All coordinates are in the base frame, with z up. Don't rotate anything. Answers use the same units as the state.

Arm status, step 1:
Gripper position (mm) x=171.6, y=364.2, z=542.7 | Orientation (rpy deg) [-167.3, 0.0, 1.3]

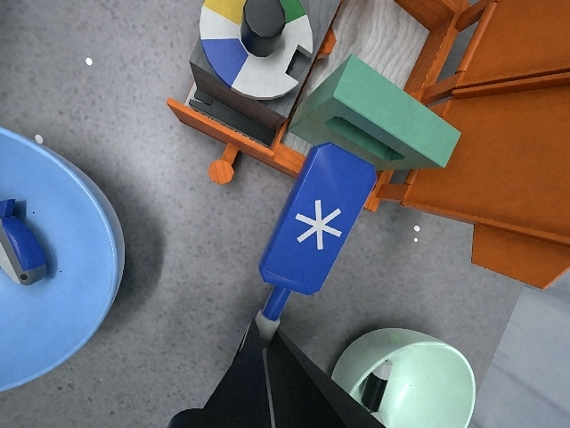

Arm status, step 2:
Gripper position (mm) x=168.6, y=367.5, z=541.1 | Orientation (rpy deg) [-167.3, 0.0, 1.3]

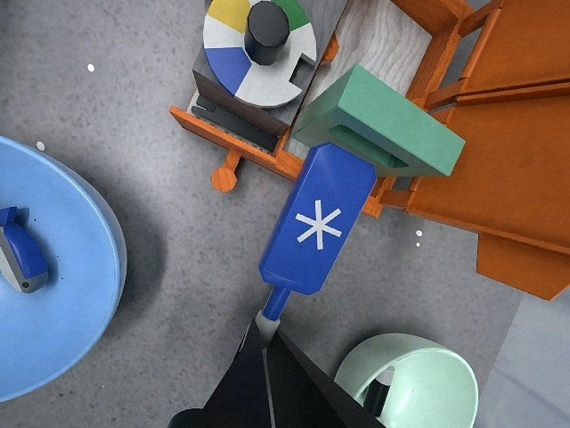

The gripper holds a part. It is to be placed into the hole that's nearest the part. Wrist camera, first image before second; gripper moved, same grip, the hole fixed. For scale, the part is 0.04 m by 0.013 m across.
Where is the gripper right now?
x=168.6, y=367.5, z=541.1
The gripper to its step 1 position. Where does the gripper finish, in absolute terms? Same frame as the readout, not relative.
x=171.6, y=364.2, z=542.7
